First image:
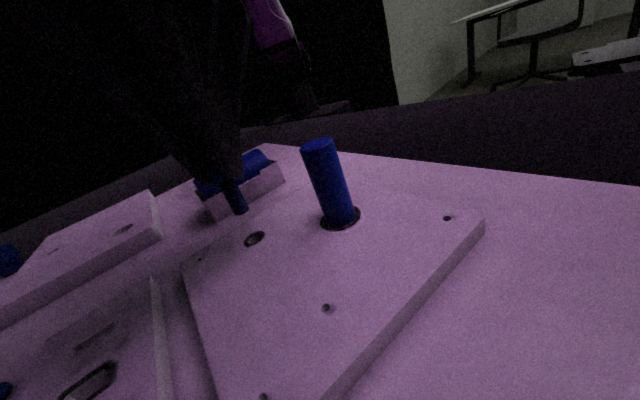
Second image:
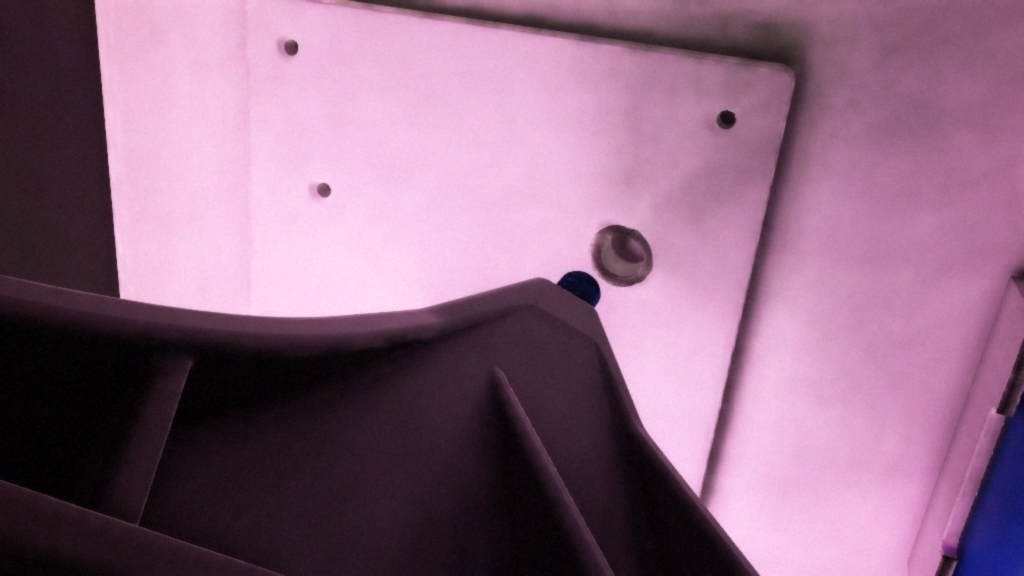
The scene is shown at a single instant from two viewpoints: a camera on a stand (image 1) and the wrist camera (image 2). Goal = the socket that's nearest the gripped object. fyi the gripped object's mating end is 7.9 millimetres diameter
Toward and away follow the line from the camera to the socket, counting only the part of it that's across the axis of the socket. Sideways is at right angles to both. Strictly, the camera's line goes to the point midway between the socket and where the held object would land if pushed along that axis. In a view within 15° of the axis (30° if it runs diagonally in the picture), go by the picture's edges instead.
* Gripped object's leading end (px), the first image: (242, 211)
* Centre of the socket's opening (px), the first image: (254, 238)
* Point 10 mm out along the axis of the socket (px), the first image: (246, 224)
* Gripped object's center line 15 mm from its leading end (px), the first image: (228, 186)
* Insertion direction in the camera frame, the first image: [0.31, 0.83, 0.47]
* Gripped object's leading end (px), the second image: (579, 290)
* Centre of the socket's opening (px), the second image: (622, 256)
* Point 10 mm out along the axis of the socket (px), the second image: (610, 273)
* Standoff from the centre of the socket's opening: 18.9 mm
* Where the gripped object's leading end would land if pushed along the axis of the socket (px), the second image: (605, 258)
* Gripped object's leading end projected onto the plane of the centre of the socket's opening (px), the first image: (258, 239)
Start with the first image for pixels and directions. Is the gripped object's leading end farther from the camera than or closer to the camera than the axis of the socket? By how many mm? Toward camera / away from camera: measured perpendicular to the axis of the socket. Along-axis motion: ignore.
3.1 mm closer
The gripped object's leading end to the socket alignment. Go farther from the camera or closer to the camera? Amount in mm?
3.1 mm farther
